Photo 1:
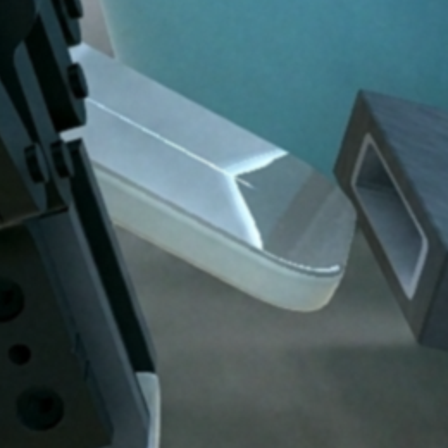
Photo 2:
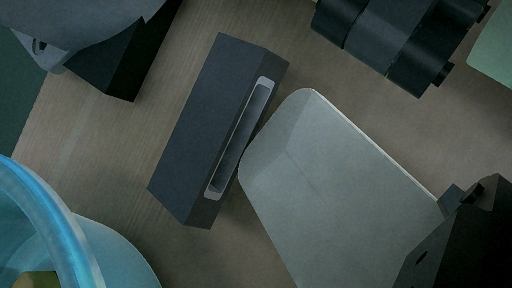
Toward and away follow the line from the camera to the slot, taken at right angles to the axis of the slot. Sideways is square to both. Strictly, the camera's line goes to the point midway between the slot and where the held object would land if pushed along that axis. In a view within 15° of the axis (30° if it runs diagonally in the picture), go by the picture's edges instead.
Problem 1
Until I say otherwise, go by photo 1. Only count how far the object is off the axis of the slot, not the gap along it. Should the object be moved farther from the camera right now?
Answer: Yes

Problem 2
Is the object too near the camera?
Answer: Yes

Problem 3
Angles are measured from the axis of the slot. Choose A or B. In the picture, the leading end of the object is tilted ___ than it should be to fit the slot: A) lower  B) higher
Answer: A

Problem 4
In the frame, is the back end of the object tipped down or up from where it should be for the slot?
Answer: up

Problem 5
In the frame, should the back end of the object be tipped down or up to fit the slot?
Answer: down

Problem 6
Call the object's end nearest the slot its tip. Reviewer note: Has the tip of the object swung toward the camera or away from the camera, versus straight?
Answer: The tip has swung 9° toward the camera.

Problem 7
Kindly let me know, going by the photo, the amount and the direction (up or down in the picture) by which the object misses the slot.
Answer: Down, 9.1 mm

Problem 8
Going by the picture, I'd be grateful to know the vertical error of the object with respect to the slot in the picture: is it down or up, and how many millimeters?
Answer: Down, 9.1 mm

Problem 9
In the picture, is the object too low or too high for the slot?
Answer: It's too low in the picture.
